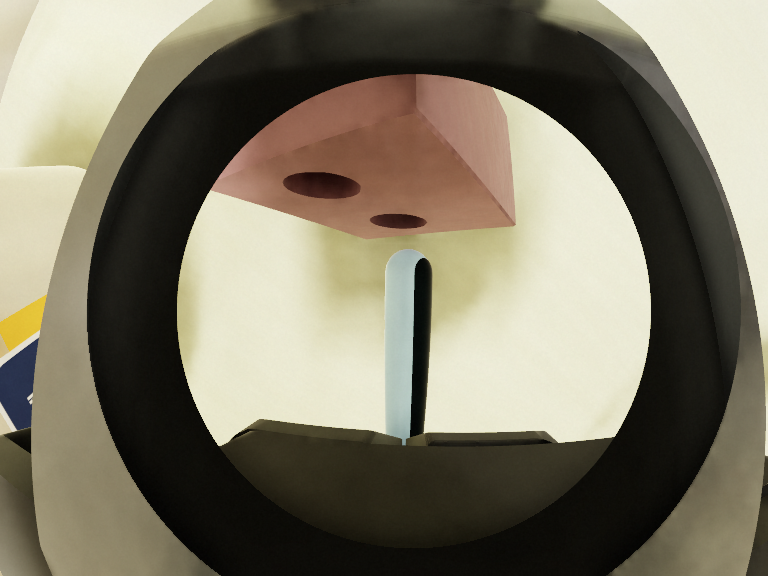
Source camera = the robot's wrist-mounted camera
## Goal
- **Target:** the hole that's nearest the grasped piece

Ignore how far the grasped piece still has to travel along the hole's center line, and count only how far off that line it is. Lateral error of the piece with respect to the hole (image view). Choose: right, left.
Right

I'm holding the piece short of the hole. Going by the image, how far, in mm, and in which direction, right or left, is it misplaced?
3.3 mm, right

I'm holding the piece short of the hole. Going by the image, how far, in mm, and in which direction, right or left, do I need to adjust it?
3.3 mm, left

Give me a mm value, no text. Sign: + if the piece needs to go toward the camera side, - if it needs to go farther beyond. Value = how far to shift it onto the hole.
3.1

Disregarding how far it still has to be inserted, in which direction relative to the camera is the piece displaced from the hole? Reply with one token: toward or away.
away

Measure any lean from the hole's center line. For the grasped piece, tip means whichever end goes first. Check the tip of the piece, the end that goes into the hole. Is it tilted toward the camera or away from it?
Away from it

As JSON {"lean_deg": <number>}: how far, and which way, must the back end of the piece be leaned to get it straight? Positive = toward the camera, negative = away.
{"lean_deg": -5}

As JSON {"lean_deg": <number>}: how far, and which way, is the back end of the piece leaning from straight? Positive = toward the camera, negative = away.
{"lean_deg": 5}
